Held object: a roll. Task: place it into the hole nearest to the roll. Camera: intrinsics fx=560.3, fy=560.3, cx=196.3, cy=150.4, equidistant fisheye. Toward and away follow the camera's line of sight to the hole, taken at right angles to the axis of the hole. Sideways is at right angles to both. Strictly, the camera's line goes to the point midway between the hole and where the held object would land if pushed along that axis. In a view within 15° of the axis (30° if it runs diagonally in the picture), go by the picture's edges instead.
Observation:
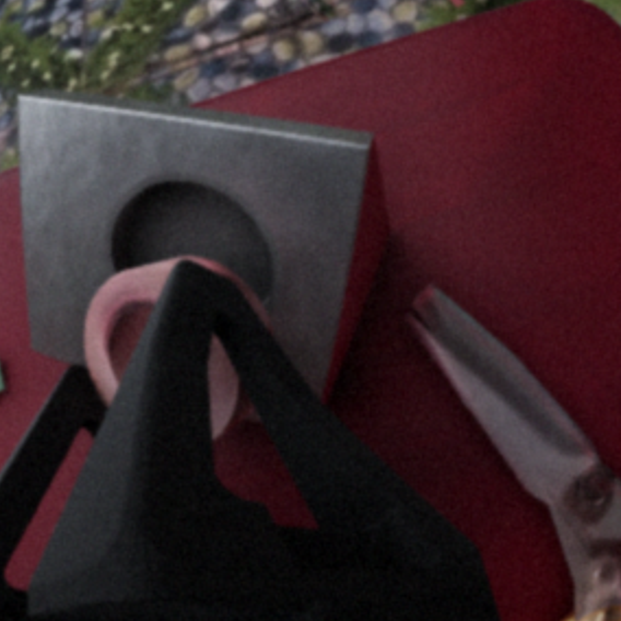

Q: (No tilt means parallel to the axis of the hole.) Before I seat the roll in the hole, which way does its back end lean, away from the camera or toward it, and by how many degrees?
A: Toward the camera, by 4 degrees.
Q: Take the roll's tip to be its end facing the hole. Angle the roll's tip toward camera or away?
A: toward
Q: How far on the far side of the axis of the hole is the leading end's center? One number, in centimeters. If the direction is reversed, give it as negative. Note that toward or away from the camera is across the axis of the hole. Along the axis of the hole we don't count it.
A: 0.84
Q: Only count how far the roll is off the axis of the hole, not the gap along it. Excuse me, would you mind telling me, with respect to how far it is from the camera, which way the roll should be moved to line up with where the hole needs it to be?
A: Nearer the camera
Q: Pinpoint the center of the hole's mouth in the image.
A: [188, 264]
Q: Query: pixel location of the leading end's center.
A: [197, 342]
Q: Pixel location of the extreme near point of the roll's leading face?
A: [248, 283]
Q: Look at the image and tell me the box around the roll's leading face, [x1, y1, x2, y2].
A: [130, 256, 277, 423]
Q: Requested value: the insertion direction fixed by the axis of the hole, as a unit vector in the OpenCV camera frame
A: [0.35, -0.24, 0.90]
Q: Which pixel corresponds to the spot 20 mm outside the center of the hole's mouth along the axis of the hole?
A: [156, 299]
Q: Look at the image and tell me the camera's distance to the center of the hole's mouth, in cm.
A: 14.9 cm
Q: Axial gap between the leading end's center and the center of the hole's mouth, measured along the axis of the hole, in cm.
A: 1.35 cm
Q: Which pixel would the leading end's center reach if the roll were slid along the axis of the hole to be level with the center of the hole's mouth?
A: [215, 316]
